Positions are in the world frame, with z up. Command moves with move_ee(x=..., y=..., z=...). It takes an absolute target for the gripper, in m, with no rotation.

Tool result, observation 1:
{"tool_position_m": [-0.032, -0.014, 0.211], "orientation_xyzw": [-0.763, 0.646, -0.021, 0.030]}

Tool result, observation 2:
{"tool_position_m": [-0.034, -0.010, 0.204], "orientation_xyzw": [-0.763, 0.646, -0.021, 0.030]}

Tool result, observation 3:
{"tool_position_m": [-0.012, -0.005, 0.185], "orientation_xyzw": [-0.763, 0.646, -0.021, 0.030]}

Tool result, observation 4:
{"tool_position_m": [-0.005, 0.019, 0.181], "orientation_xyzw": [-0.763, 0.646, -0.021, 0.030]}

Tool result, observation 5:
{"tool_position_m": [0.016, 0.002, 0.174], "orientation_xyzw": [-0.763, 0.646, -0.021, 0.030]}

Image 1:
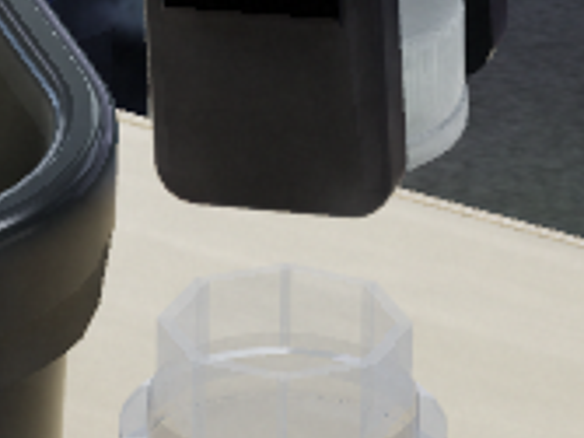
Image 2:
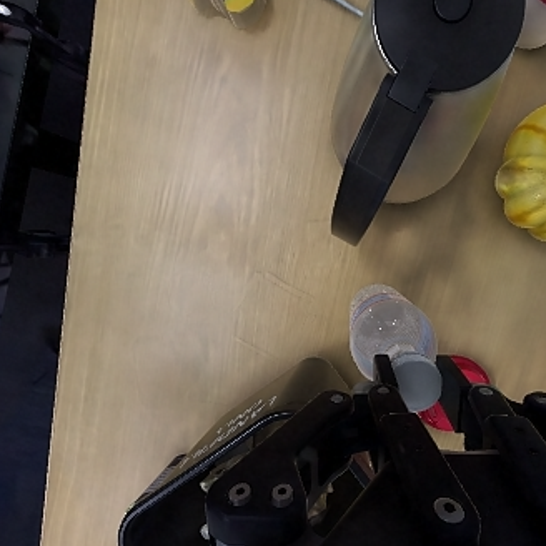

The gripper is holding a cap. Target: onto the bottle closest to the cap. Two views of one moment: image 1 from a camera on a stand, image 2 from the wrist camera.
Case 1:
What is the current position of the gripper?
[0.016, 0.002, 0.174]
